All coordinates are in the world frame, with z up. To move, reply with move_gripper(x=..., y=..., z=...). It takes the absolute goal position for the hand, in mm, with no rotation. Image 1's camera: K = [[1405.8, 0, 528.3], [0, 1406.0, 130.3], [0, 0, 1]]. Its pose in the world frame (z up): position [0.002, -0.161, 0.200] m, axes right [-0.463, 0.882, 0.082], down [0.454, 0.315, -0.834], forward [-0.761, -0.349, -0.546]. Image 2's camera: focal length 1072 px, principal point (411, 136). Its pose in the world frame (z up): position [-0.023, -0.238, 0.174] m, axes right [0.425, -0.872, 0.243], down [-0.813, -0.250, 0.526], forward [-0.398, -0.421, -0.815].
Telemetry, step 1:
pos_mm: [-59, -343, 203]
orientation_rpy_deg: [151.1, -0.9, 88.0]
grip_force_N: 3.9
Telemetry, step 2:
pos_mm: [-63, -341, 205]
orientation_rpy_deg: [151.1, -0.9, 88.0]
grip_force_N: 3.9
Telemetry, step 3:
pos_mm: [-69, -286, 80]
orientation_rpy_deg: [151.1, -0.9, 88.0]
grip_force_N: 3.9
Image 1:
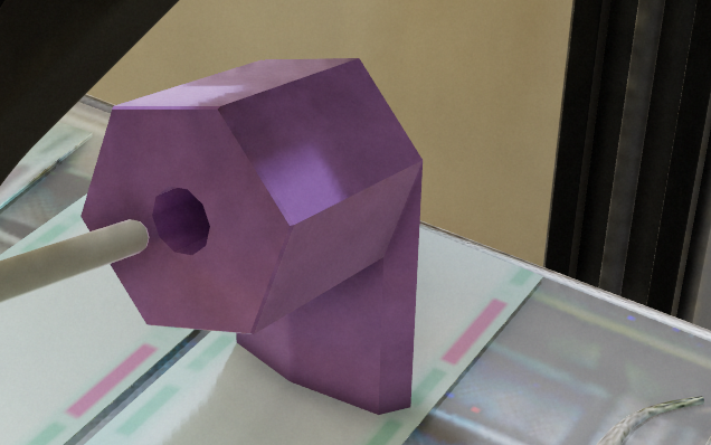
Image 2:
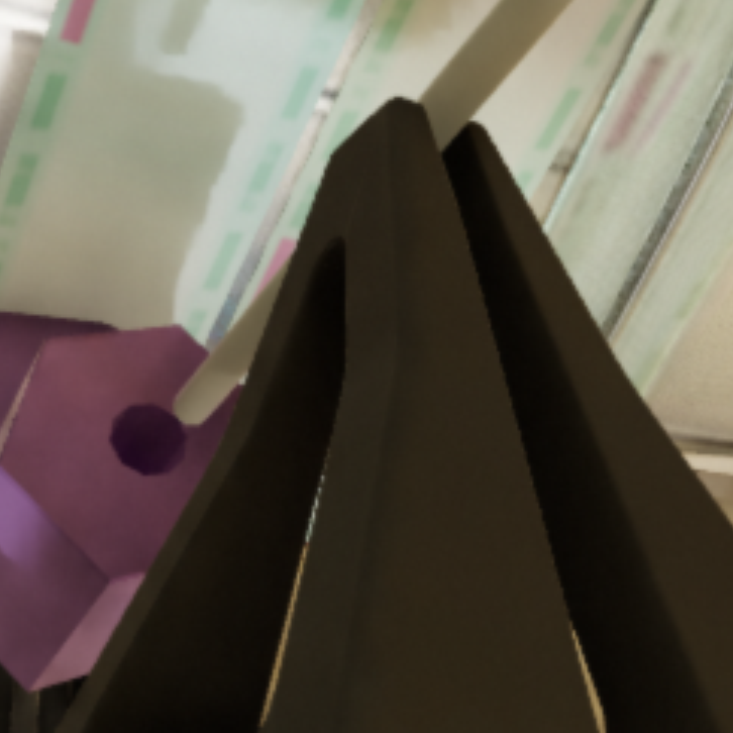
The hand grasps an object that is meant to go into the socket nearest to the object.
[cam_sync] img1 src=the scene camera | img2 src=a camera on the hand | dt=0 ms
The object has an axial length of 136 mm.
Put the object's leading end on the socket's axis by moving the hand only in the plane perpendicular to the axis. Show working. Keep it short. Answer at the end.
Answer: Now at [-69, -286, 80]
Move by [-1, 4, 2]
x: -69 - 1 = -70
y: -286 + 4 = -282
z: 80 + 2 = 82
So: move_gripper(x=-70, y=-282, z=82)
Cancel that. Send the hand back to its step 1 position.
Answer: move_gripper(x=-59, y=-343, z=203)
